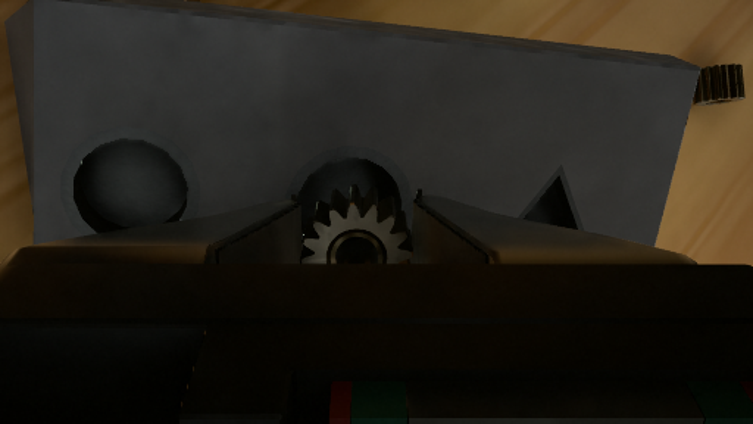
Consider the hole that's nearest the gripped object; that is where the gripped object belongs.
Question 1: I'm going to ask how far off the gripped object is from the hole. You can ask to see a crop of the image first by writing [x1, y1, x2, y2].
[250, 110, 430, 290]
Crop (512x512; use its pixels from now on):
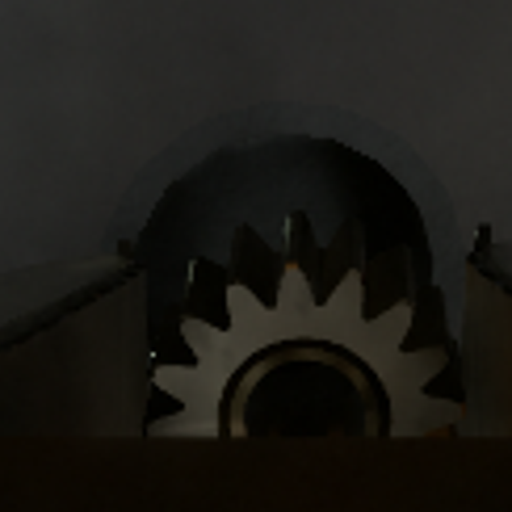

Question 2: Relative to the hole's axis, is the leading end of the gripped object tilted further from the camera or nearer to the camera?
further

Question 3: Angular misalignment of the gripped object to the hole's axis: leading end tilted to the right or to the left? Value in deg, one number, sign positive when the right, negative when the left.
6

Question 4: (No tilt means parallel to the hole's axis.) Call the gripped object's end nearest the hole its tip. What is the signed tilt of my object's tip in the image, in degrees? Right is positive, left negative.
6°

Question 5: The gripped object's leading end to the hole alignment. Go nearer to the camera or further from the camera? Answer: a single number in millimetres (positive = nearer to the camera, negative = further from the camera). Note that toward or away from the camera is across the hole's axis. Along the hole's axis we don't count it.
0.0
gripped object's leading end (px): (308, 354)
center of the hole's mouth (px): (283, 279)
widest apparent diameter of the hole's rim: 303 px
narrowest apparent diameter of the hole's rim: 279 px
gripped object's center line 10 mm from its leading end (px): (305, 405)
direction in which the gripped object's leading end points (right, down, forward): [-0.01, -0.27, 0.96]
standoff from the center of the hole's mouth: 13.3 mm
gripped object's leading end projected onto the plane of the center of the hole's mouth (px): (283, 279)
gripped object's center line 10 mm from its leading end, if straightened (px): (329, 419)
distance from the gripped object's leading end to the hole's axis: 0.0 mm
